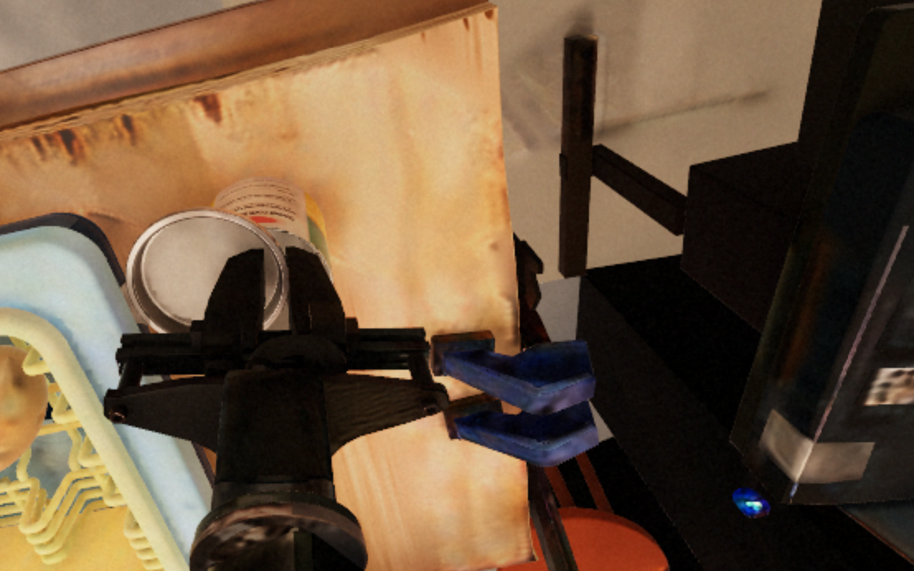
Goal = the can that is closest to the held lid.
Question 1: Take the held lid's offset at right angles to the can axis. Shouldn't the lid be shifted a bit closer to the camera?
No

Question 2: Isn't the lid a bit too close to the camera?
Yes

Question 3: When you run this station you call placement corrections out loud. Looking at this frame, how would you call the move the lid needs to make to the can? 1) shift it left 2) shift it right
2

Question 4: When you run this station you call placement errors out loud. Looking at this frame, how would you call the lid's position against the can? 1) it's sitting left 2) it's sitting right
1
